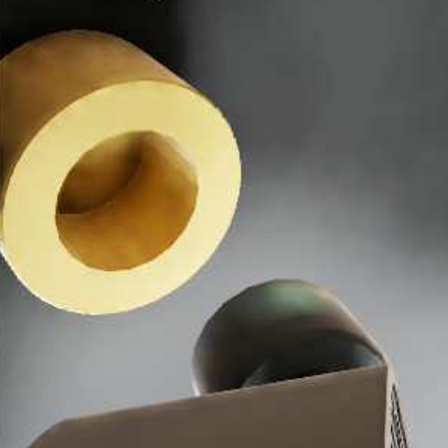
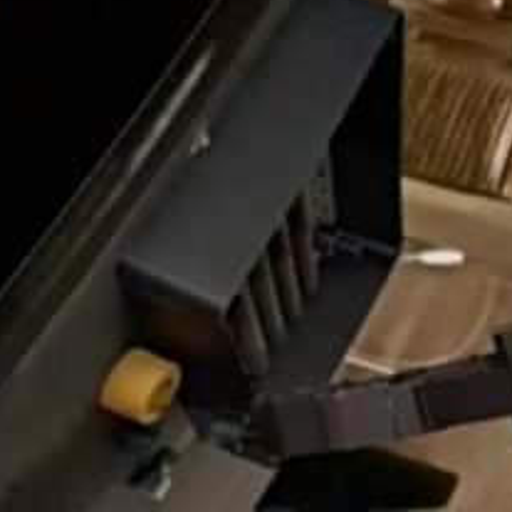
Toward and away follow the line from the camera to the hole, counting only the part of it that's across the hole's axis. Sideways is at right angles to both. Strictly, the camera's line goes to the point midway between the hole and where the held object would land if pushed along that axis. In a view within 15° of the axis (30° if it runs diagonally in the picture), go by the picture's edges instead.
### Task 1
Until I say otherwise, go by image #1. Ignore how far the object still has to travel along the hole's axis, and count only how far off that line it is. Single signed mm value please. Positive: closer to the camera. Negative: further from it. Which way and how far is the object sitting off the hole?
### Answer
-8.4

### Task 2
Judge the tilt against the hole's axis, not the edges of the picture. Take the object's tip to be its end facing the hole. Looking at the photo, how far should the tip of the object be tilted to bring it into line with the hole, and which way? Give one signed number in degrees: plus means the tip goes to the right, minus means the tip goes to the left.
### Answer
-6°

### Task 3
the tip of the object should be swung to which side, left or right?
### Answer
left

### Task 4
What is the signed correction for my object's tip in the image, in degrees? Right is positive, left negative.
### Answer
-6°

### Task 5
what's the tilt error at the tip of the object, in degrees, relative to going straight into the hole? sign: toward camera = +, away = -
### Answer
-14°
